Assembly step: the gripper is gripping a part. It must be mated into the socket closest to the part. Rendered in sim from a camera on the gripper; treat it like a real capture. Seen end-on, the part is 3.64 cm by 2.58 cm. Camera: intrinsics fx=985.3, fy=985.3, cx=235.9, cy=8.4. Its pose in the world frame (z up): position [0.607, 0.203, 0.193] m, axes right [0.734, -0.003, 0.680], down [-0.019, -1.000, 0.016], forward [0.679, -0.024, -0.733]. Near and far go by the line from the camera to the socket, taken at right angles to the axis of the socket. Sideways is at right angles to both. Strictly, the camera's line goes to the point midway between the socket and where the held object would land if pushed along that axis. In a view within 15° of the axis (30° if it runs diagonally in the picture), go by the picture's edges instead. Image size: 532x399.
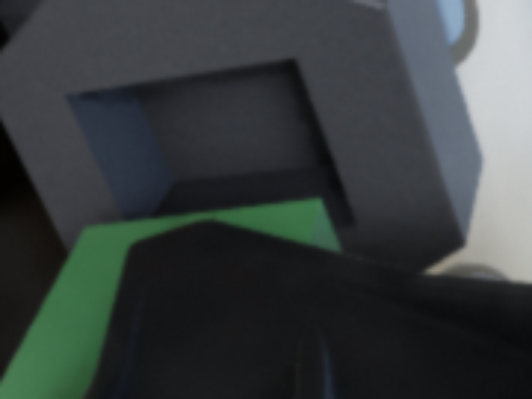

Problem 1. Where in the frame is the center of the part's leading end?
[229, 281]
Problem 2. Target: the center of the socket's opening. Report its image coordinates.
[207, 159]
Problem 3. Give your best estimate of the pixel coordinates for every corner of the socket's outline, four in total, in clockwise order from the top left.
[64, 95], [295, 58], [357, 226], [134, 243]
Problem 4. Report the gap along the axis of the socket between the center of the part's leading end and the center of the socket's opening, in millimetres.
14.0 mm
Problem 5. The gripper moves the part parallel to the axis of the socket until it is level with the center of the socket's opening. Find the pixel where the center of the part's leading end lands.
[259, 219]
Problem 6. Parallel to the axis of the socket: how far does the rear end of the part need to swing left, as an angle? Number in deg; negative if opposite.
5
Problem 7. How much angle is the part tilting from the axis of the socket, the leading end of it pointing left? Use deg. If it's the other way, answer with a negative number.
5
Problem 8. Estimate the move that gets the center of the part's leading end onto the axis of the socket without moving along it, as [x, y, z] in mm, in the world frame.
[-7.2, 9.8, -4.0]
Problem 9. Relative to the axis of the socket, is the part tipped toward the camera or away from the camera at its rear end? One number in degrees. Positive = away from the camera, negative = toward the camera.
0
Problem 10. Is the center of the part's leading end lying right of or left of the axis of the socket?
right
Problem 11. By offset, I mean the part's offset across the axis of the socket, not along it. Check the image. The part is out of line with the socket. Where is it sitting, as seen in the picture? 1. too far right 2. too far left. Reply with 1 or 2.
1
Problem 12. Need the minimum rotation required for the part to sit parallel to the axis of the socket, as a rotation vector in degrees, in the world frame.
[0, -4, -4]
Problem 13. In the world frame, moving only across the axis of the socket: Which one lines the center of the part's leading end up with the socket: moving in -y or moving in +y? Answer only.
+y
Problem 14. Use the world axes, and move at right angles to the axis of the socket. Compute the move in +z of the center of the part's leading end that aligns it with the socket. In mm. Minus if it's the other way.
-4.0
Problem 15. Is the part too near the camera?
No
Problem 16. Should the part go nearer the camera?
Yes
